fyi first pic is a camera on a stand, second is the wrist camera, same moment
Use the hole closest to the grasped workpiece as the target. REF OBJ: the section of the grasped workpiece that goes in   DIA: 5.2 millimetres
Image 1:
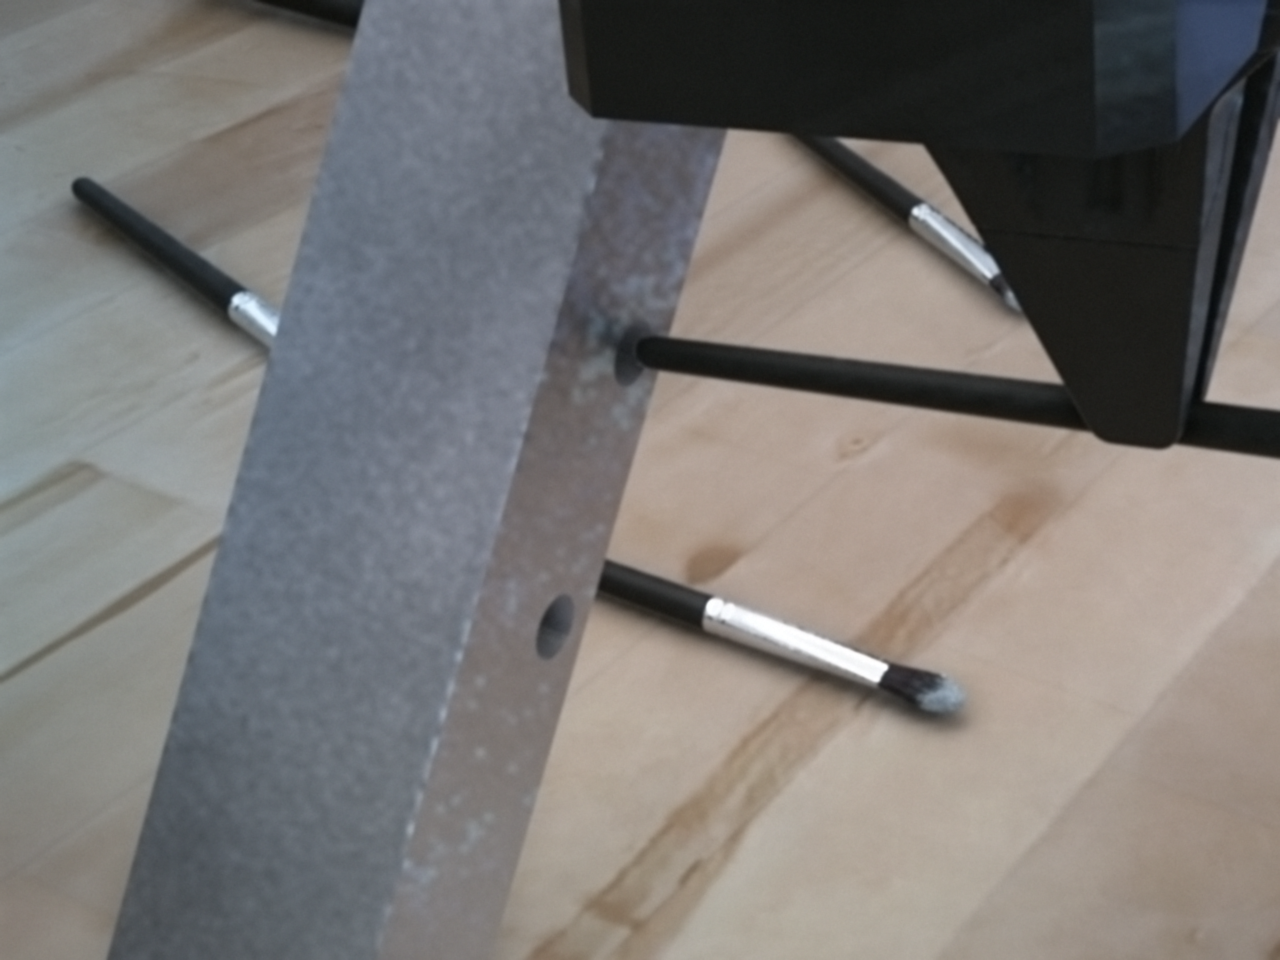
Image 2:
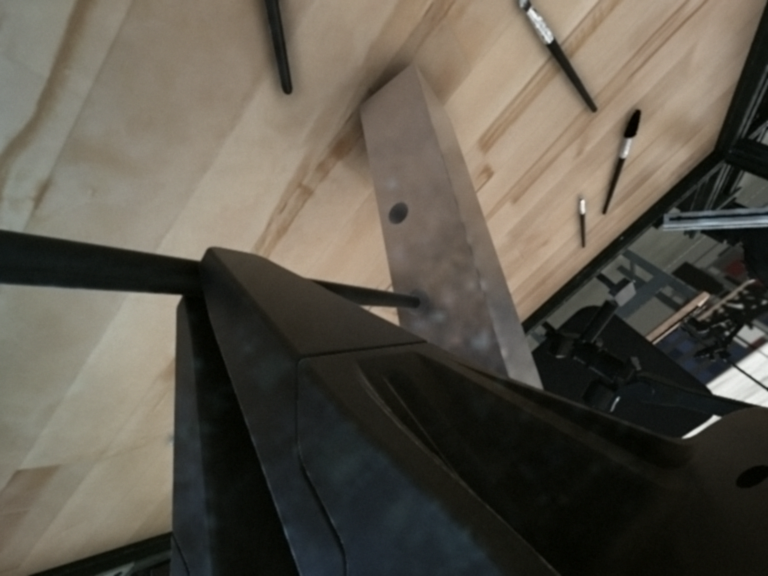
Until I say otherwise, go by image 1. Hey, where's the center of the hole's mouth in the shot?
(633, 353)
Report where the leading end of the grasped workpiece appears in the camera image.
(637, 350)
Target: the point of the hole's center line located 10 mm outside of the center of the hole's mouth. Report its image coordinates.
(694, 373)
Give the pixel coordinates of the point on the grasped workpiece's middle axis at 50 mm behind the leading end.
(971, 393)
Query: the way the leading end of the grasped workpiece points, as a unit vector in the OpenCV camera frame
[-0.89, -0.13, 0.43]
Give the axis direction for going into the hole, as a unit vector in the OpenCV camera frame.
[-0.85, -0.30, 0.44]
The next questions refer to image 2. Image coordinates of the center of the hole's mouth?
(417, 301)
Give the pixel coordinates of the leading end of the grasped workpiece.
(417, 302)
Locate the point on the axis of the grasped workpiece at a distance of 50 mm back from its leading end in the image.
(319, 292)
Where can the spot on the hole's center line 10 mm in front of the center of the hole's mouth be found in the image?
(402, 295)
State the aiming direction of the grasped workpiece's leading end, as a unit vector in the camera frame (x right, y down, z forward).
[0.56, 0.09, 0.82]
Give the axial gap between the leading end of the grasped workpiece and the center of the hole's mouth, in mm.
0.6 mm
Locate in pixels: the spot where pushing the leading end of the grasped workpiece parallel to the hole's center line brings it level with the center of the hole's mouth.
(418, 302)
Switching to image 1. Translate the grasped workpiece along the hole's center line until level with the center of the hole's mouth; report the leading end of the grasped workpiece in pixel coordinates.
(633, 349)
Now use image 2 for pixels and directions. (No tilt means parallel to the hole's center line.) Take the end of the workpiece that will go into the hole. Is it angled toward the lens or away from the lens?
Away from the lens
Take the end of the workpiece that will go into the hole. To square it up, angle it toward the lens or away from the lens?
Toward the lens
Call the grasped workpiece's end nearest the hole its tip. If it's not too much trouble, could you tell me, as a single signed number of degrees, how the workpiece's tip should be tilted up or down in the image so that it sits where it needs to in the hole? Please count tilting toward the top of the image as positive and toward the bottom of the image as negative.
-8°
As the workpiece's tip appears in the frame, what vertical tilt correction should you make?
Tip tilted down
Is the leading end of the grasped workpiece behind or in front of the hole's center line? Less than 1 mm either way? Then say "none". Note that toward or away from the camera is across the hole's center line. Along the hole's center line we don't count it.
none
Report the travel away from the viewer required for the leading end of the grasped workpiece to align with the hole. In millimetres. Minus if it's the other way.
0.6
